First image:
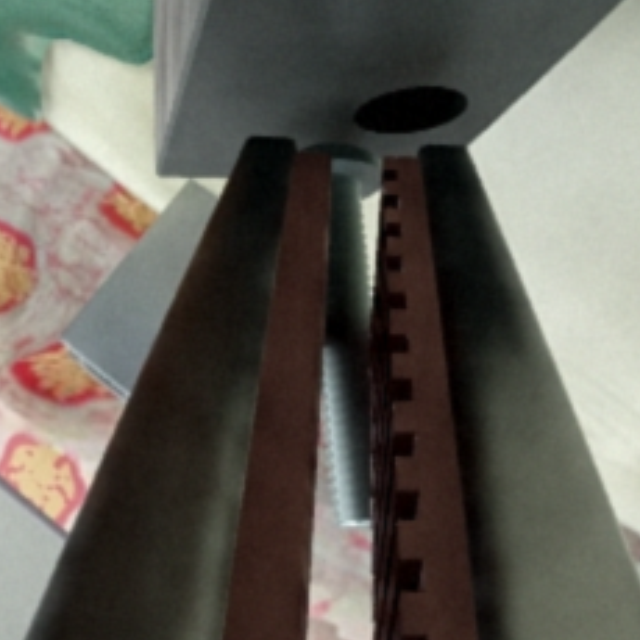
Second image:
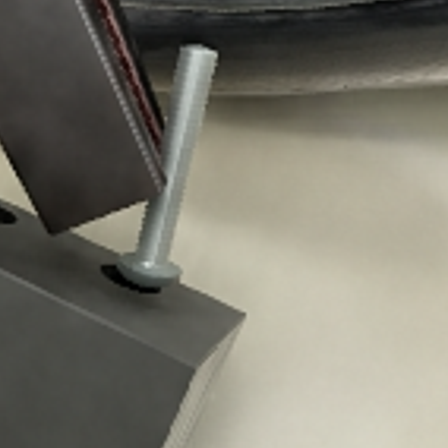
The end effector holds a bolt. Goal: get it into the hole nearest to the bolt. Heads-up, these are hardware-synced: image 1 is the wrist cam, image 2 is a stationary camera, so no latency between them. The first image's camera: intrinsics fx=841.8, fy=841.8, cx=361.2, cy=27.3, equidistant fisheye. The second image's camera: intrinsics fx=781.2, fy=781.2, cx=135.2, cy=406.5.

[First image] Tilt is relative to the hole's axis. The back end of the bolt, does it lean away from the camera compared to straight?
No

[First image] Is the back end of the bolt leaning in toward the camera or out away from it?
toward

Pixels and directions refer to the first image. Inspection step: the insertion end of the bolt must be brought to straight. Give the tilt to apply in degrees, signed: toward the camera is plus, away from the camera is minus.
7.4°

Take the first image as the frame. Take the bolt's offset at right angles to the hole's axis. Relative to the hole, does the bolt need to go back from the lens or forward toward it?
Forward toward the lens, 2 mm.

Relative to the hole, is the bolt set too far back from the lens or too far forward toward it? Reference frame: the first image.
Too far back from the lens, 2 mm.

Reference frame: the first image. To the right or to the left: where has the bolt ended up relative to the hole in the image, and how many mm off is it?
To the left, 9 mm
